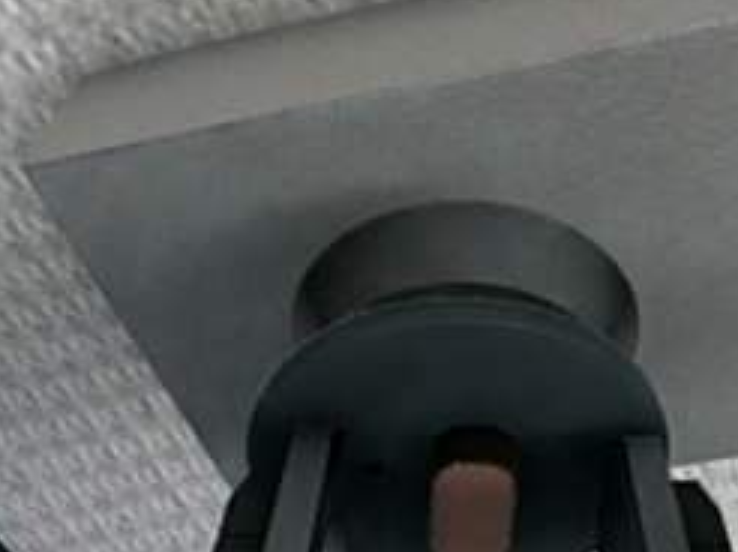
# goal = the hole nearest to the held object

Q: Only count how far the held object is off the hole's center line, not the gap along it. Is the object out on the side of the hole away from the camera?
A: No
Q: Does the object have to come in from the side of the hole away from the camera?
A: No
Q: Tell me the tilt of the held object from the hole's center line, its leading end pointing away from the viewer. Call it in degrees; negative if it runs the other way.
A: 1
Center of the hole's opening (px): (466, 334)
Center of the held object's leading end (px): (461, 397)
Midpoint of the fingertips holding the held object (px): (476, 512)
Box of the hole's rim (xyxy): [292, 200, 639, 446]
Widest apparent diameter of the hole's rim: 348 px
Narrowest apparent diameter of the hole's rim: 245 px
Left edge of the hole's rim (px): (291, 328)
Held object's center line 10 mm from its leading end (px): (459, 452)
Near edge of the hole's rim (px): (473, 200)
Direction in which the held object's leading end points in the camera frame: [-0.03, -0.53, 0.85]
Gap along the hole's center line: 24.0 mm
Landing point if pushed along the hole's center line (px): (467, 286)
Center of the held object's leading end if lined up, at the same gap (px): (460, 447)
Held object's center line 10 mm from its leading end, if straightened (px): (458, 453)
